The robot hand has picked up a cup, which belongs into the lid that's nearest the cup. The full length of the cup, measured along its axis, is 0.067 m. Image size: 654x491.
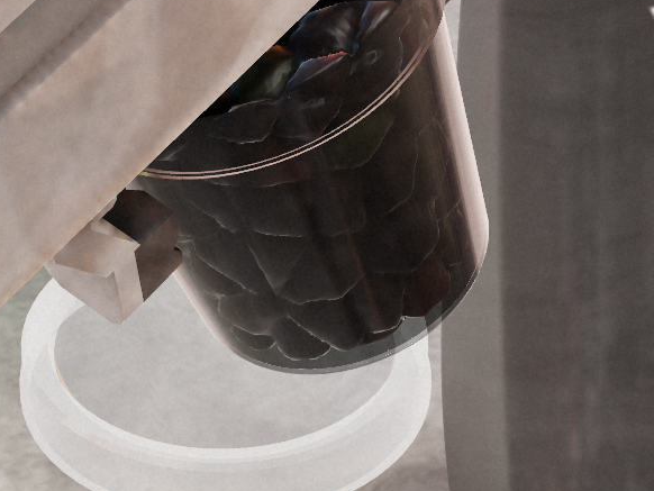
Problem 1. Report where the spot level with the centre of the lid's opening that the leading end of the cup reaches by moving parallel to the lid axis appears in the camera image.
(344,306)
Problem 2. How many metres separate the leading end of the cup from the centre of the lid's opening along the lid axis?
0.009 m
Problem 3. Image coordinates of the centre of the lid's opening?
(223,333)
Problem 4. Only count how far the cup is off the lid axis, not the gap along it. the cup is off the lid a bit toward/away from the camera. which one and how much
away, 7 mm
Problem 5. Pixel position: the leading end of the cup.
(344,265)
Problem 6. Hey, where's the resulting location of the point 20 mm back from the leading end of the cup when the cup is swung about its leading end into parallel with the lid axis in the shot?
(345,169)
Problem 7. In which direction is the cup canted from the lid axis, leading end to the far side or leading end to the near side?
Far side
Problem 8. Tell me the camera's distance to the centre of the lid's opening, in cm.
54.4 cm
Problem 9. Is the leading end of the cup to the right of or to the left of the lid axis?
Right
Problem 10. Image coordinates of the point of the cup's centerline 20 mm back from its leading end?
(310,183)
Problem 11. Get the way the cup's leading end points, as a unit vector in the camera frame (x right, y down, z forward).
[0.34, 0.67, 0.66]
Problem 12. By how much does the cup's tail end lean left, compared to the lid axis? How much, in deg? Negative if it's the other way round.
17
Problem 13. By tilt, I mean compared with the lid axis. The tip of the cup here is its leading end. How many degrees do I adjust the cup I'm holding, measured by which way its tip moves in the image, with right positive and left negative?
-17°
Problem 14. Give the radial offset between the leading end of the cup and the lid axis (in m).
0.022
